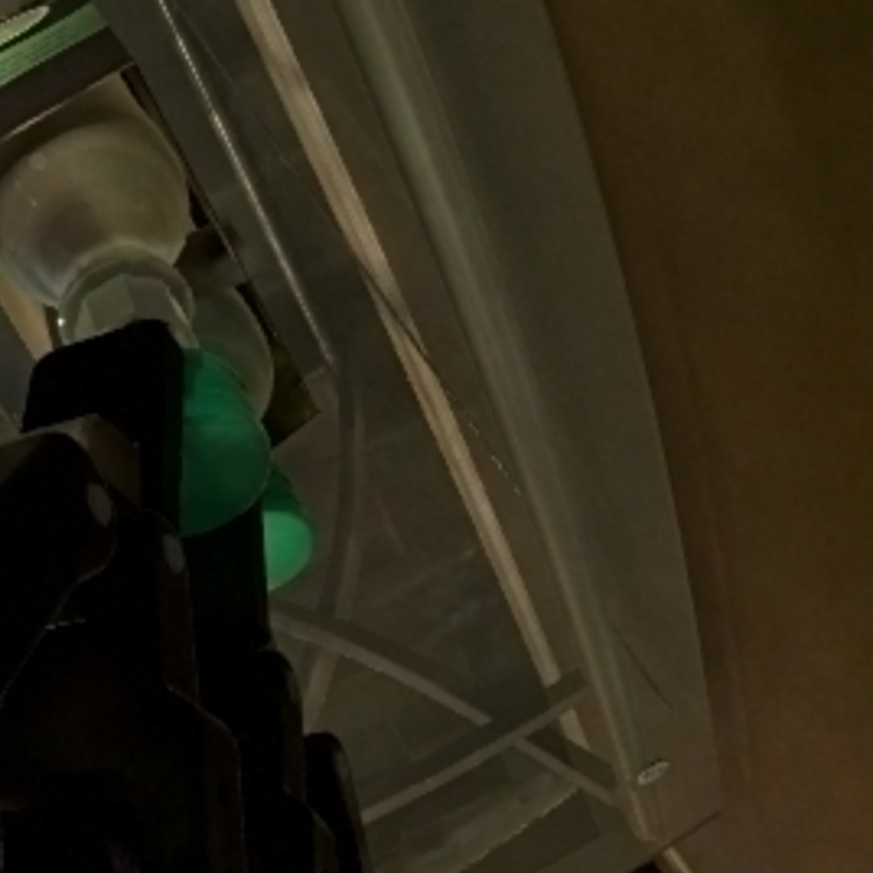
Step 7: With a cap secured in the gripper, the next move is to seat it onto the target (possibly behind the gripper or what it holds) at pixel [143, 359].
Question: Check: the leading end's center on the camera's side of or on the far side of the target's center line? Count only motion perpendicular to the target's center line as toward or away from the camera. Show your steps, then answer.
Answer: Leading end at (164, 410), target at (143, 359)
Gap along the axis ≈ 22.6 mm
Pushed straight on, it lands at (136, 338)
Its miss has a component of 22.7 px towards the camera
Scale that way ≈ 4.72 px/mm
Offset = 22.7 / 4.72 = 4.8 mm
=> Camera's side

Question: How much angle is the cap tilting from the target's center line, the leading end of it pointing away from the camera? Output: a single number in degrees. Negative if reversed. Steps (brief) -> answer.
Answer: If it were straight, the cap would be seen about 37° from end-on
It's seen about 41° from end-on
Its tail end leans 41 - 37 = 4° away from the camera, so its leading end points towards the camera
=> -4
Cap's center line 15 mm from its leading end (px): (187, 473)
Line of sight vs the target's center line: 34 deg
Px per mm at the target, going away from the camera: 4.7
